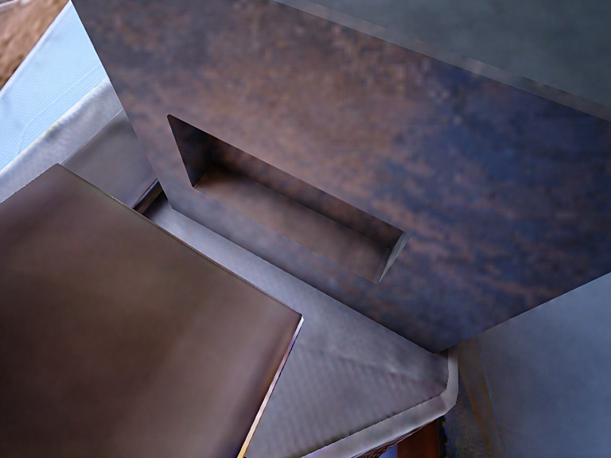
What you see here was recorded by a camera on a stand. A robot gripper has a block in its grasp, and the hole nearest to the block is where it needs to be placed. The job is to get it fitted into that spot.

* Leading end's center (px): [176, 262]
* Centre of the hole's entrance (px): [278, 204]
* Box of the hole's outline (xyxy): [165, 112, 414, 285]
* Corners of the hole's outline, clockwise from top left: [165, 112], [414, 232], [377, 285], [192, 187]
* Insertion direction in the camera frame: [0.48, -0.71, 0.51]
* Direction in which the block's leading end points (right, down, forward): [0.43, -0.61, 0.66]
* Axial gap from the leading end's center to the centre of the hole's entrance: 22.9 mm
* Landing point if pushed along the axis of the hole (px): [244, 170]

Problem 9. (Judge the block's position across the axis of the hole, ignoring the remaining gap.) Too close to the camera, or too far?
Too close.

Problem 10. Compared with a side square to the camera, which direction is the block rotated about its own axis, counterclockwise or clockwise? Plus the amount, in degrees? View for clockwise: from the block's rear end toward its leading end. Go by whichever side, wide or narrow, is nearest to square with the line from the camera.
Counterclockwise, 18°

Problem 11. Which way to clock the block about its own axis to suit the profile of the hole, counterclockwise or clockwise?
Counterclockwise

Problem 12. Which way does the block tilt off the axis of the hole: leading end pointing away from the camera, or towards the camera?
Away

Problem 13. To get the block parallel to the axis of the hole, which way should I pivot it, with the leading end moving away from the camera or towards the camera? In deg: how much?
Towards, 11°
